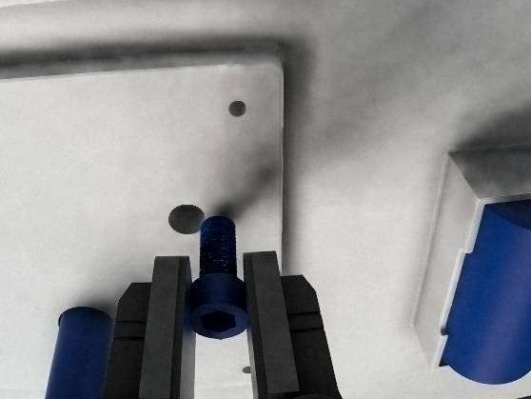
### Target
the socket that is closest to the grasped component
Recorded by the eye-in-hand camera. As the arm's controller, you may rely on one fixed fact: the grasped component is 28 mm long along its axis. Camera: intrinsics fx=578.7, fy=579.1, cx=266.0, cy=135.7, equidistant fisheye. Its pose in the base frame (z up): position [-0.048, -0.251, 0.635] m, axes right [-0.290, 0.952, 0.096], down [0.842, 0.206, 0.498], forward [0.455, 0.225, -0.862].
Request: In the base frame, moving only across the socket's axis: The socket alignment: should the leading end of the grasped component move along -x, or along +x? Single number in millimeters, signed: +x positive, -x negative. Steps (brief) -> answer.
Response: Move right ≈ -7.3 mm, along [-0.24, 0.97, 0.00]
Move farther from the camera ≈ 0.2 mm, along [0.97, 0.24, 0.00]
x: -7.3 × -0.24 + 0.2 × 0.97 = 1.9 mm
Final answer: 1.9
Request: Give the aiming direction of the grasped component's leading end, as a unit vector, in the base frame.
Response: [-0.09, 0.00, -1.00]
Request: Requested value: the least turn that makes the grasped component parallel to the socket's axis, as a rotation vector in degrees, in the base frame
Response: [0, -5, 0]
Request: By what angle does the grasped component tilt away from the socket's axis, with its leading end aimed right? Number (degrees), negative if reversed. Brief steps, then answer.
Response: Leading end at (217, 226)
20 mm back along its center line: (218, 291)
If it were straight, that would be at (220, 286)
The difference has a component of 2.3 px left
At about 4.75 px/mm, that's 2.3 / 4.75 = 0.5 mm
Its tail end leans asin(0.5 / 20) = 1° that way, so its leading end points right
Final answer: 1
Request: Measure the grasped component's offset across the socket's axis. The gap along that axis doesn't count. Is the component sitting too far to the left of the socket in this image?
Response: No
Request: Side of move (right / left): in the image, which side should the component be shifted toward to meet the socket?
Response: Left
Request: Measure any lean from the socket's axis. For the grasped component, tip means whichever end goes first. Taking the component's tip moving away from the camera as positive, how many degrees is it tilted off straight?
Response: -5°
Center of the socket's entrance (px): (187, 219)
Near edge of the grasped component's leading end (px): (218, 213)
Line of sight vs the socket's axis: 38°
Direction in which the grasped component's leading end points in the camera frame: [-0.07, -0.57, 0.82]
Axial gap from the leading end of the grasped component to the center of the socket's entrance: 3.0 mm
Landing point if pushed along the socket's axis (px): (217, 219)
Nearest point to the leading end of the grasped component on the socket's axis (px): (187, 227)
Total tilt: 5°
